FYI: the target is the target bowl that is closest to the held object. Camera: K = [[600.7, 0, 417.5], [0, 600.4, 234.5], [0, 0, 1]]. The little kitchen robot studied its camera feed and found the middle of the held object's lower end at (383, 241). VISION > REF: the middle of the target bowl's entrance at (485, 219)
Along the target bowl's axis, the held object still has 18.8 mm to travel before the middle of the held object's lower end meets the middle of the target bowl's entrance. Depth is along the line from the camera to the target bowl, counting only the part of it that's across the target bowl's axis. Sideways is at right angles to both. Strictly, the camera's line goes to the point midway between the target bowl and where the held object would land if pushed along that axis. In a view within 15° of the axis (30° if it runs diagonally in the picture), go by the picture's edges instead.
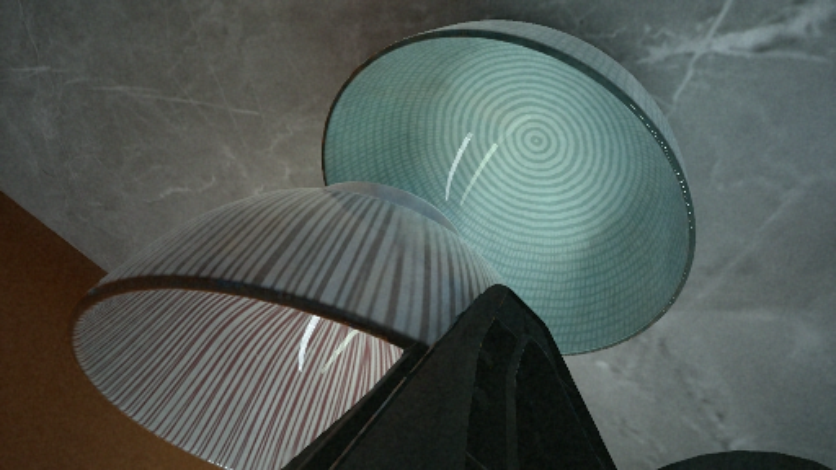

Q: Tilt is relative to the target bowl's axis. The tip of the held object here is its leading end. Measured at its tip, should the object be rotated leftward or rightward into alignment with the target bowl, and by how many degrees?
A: Rightward, 14.8°

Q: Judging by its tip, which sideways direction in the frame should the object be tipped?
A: Right

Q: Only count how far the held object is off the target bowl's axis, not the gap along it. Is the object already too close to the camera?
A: No

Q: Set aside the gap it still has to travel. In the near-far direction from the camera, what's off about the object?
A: It's too far from the camera.

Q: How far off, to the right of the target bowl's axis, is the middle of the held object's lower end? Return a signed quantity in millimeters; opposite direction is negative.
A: -20.5

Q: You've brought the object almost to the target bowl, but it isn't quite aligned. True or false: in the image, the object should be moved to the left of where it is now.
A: False

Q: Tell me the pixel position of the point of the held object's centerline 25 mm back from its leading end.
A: (357, 312)

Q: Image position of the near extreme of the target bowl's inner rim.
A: (598, 82)

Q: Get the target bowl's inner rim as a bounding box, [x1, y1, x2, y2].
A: [328, 38, 687, 351]

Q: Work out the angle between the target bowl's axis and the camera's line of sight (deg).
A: 43.5

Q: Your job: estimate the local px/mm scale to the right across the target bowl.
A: 3.4

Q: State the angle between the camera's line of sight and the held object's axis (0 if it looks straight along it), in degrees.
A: 53.2

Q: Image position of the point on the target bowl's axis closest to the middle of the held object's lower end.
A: (459, 259)

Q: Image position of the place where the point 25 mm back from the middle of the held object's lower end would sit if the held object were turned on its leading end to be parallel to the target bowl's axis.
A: (336, 298)

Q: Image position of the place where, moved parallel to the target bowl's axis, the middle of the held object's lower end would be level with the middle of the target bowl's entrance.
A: (412, 204)

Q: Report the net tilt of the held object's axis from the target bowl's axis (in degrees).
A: 14.9
